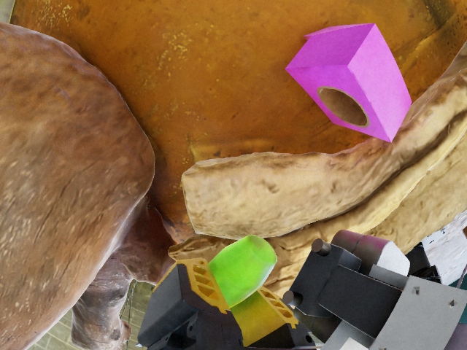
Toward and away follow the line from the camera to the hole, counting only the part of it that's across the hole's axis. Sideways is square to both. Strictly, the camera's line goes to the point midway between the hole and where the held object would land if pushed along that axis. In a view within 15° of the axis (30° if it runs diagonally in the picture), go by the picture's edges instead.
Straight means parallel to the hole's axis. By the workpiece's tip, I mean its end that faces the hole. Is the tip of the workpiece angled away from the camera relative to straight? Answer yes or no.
no
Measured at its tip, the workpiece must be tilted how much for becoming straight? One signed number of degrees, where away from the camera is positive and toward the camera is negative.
+7°
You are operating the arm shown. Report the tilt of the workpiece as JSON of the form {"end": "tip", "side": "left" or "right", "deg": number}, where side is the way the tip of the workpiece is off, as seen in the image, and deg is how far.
{"end": "tip", "side": "right", "deg": 4}
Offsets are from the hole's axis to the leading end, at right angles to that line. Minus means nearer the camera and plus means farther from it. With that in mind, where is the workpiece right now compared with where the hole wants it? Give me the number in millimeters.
-16.8 mm
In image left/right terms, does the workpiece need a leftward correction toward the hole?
Yes
